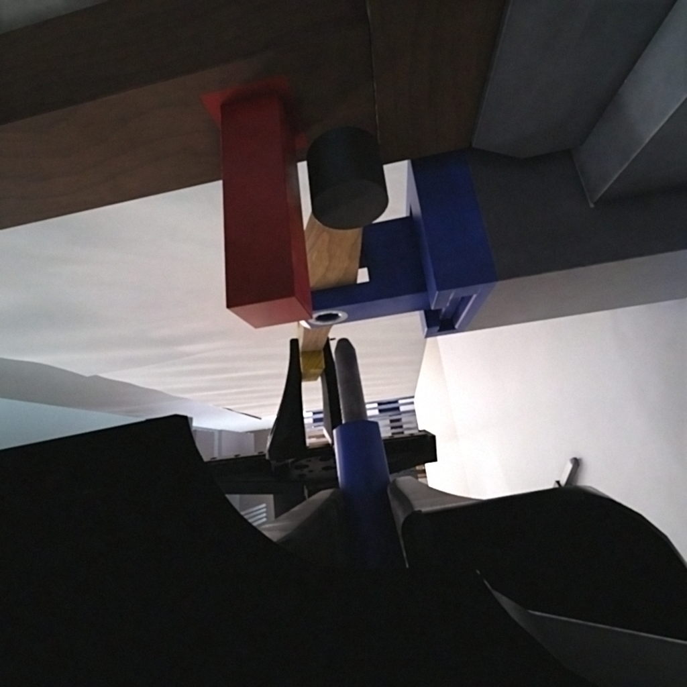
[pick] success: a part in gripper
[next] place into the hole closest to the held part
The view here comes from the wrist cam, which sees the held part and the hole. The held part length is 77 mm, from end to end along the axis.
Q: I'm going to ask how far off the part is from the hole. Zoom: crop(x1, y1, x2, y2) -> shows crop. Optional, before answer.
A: crop(270, 280, 400, 410)
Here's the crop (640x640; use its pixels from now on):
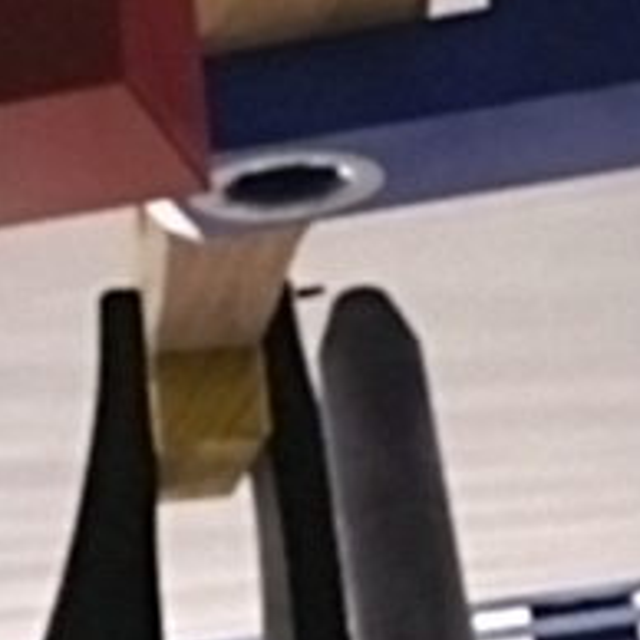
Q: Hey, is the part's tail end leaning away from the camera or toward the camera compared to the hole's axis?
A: Toward
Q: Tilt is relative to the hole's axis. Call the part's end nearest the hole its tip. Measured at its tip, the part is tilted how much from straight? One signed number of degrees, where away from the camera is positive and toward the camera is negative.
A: +21°
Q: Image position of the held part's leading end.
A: (360, 299)
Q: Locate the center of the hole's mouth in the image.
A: (285, 187)
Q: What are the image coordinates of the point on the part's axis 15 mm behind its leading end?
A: (387, 471)
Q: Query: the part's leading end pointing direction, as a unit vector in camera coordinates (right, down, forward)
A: [-0.13, -0.81, 0.58]
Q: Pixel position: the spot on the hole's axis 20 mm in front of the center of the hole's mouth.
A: (318, 441)
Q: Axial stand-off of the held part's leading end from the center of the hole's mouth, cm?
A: 0.99 cm
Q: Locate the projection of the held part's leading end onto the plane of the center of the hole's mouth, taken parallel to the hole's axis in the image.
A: (343, 176)
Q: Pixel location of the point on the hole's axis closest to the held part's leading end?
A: (301, 310)
